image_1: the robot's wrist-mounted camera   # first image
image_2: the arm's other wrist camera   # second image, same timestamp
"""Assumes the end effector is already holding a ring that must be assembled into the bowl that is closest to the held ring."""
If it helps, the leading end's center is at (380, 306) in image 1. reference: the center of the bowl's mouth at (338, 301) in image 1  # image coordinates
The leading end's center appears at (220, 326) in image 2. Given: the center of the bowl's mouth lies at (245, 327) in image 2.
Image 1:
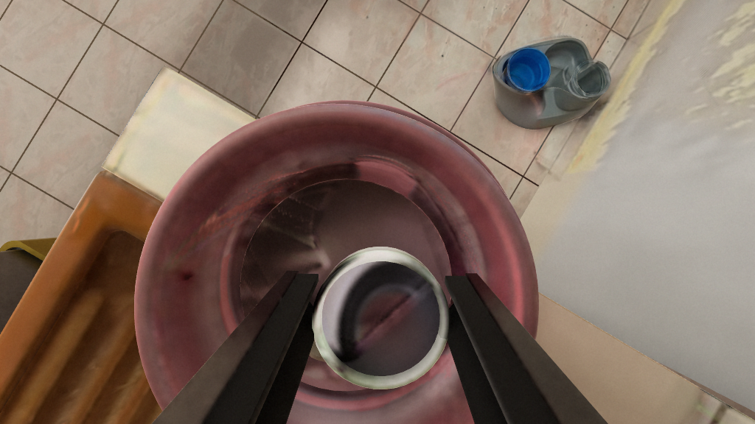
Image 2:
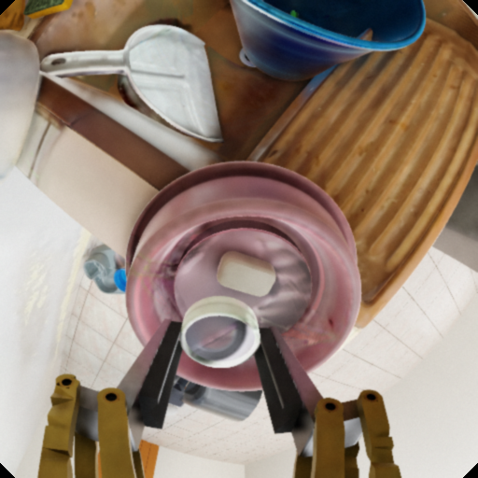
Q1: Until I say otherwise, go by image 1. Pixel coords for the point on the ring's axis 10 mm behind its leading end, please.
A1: (380, 315)
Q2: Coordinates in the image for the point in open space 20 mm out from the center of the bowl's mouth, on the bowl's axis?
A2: (332, 319)
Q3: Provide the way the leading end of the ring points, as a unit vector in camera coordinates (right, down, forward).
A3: [0.00, -0.02, 1.00]
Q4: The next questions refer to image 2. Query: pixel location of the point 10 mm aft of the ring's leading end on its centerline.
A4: (220, 336)
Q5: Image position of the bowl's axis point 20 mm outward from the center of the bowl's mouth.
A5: (247, 349)
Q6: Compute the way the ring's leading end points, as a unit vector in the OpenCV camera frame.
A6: [-0.05, -0.30, 0.95]
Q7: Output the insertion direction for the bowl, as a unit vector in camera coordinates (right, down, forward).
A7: [-0.02, -0.32, 0.95]
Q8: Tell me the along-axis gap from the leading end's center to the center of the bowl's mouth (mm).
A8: 1.7
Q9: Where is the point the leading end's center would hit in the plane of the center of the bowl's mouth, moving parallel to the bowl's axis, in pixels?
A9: (220, 324)
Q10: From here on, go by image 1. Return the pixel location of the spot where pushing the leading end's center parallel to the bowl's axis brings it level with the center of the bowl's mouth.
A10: (380, 304)
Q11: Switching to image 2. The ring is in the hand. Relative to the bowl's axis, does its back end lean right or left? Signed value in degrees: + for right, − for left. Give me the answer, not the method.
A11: 1
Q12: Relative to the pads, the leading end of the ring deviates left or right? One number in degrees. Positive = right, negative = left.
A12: 0
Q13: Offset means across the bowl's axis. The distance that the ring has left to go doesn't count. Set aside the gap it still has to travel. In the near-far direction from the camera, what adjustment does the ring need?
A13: Move it farther from the camera.
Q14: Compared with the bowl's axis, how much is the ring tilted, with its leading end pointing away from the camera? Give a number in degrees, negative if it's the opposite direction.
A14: 1
